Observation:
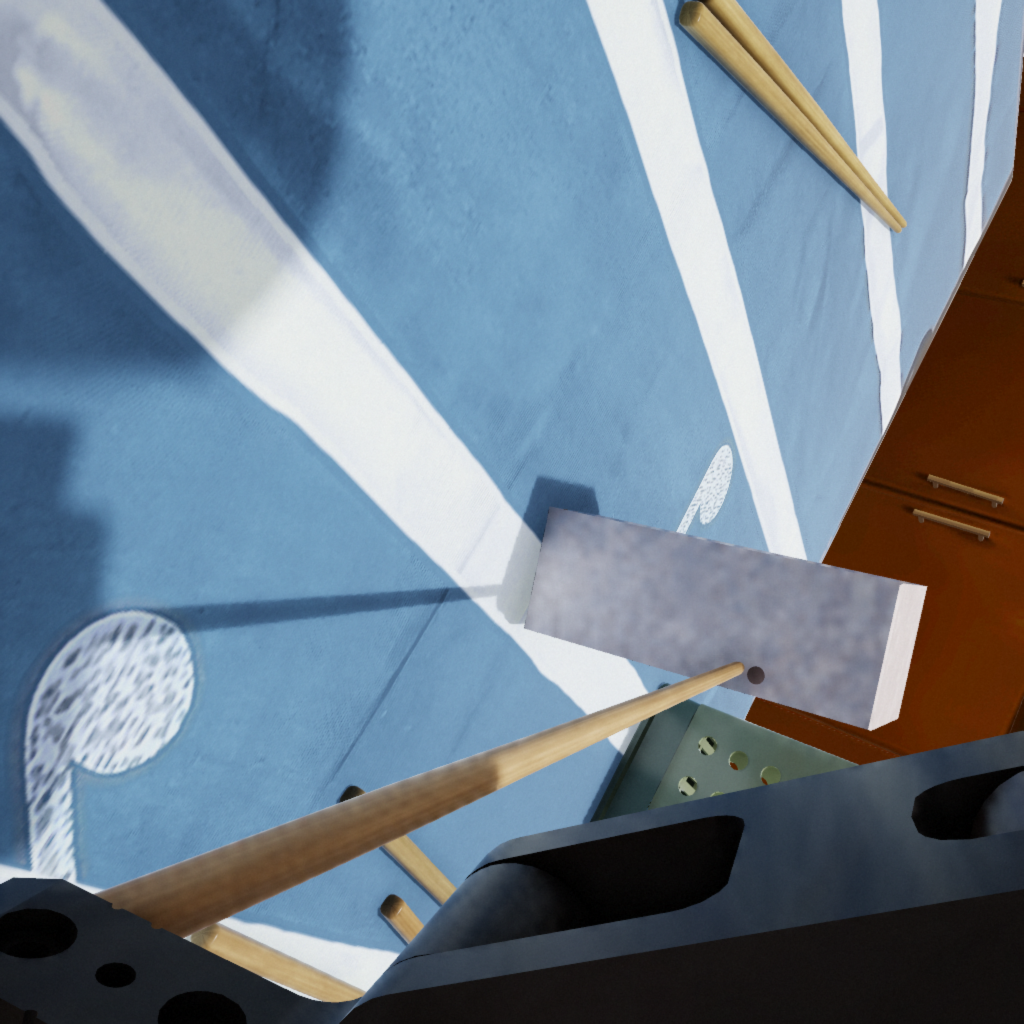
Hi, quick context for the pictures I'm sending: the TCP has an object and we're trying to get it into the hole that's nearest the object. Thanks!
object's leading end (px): [740, 666]
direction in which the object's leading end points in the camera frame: [0.50, 0.00, 0.86]
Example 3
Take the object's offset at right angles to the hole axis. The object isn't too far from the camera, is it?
Yes, it is.
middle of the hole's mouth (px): [755, 675]
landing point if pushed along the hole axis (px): [741, 666]
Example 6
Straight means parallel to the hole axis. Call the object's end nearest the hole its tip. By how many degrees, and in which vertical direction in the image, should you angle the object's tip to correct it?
5° down
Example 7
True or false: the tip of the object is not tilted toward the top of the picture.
False
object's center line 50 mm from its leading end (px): [675, 693]
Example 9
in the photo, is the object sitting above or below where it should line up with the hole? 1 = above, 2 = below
1
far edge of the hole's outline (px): [747, 676]
